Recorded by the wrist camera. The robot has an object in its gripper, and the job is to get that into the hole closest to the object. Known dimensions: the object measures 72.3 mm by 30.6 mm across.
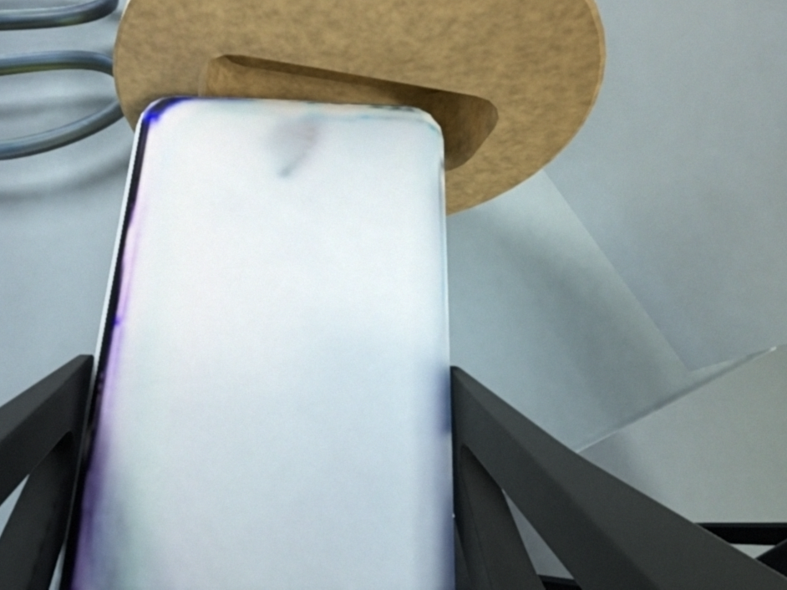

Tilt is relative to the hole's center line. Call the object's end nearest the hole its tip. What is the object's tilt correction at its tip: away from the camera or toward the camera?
The tip needs 13.3° away from the camera.
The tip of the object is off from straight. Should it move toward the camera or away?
away
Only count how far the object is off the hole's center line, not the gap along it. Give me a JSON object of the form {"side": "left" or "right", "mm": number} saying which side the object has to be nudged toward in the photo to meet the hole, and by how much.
{"side": "right", "mm": 13.5}
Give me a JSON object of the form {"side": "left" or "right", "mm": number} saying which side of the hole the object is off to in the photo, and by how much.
{"side": "left", "mm": 13.5}
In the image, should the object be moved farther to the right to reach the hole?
Yes
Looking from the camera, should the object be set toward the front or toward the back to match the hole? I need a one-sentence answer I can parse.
It should be set toward the back.
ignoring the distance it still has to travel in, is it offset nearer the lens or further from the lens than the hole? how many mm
nearer the lens, 3.7 mm
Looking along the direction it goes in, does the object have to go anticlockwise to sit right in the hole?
No
